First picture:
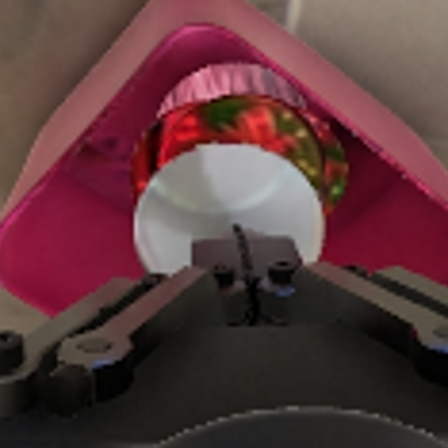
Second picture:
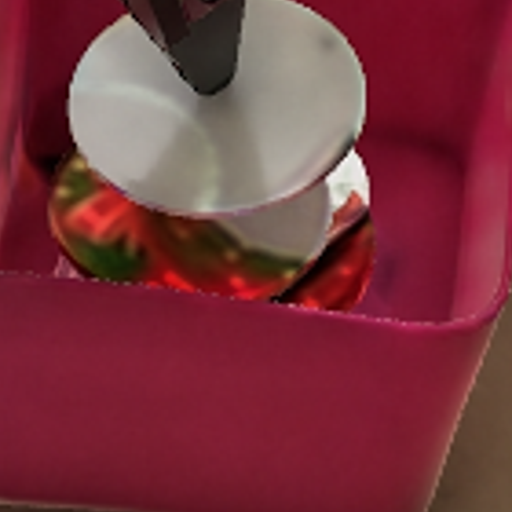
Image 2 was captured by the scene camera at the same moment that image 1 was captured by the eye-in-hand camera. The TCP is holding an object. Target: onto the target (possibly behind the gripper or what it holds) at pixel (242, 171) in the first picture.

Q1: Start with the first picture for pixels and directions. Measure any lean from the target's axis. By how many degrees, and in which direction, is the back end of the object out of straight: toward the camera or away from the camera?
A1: 7.9°, toward the camera

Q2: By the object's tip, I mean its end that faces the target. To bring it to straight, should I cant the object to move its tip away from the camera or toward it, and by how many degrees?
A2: Tip toward the camera, 7.9°

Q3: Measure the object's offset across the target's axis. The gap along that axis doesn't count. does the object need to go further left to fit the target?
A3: no

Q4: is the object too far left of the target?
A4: yes
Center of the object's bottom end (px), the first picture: (228, 228)
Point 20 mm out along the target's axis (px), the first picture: (248, 208)
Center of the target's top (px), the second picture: (190, 198)
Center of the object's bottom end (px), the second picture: (218, 104)
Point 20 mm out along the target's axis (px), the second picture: (195, 120)
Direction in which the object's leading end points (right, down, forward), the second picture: [-0.01, 0.68, 0.73]
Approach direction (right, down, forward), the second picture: [-0.10, 0.75, 0.66]
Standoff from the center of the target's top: 30.0 mm
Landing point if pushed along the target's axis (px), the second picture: (210, 221)
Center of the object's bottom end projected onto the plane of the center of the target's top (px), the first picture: (220, 171)
